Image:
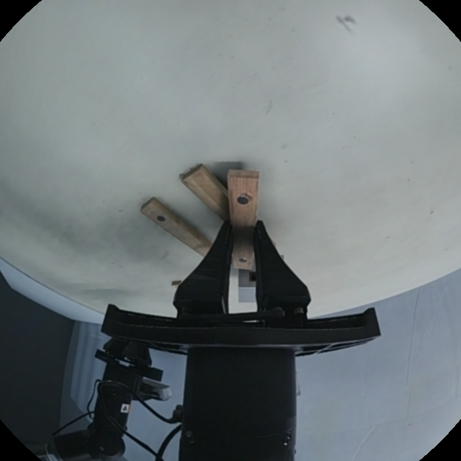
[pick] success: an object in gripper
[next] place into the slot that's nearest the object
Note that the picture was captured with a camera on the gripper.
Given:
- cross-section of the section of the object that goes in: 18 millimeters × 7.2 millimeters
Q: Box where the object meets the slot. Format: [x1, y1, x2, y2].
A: [180, 210, 280, 310]
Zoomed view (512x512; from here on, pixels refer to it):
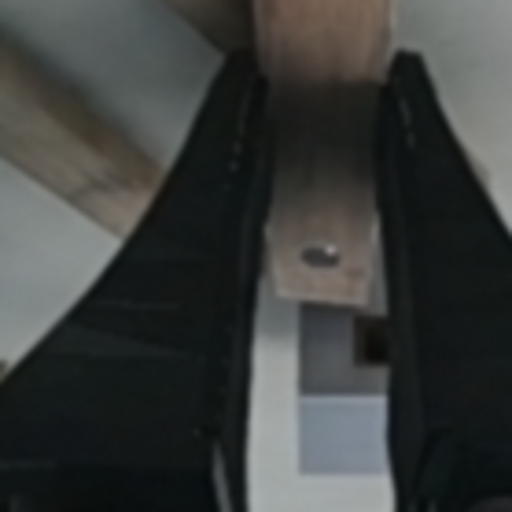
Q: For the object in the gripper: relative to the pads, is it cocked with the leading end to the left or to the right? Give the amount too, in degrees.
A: 1 deg right
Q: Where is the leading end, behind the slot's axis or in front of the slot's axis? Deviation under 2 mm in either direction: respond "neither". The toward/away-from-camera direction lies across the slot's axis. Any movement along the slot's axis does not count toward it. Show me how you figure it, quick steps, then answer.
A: Leading end at [322, 285], slot at [415, 340]
Gap along the axis ≈ 6.7 mm
Pushed straight in, it lands at [322, 300]
Its miss has a component of 30.1 px away from the viewer
Scale that way ≈ 4.64 px/mm
Offset = 30.1 / 4.64 = 6.5 mm
=> Behind
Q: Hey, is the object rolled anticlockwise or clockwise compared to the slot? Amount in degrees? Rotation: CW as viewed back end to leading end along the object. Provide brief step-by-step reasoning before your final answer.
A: Across its leading end, its midline runs from [276, 279] to [368, 290]
Matched to the slot, that would run from [275, 284] to [369, 285]
So it's rolled about 7° clockwise
=> 7 deg clockwise
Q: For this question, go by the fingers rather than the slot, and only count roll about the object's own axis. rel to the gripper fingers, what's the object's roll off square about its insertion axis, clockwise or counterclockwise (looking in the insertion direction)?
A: clockwise
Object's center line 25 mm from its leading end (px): [322, 216]
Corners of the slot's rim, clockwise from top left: [364, 319], [464, 319], [467, 361], [364, 362]
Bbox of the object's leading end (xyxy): [273, 263, 370, 307]
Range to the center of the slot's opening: 20.5 cm
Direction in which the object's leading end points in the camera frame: [0.05, 0.61, 0.79]
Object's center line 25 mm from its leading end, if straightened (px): [323, 217]
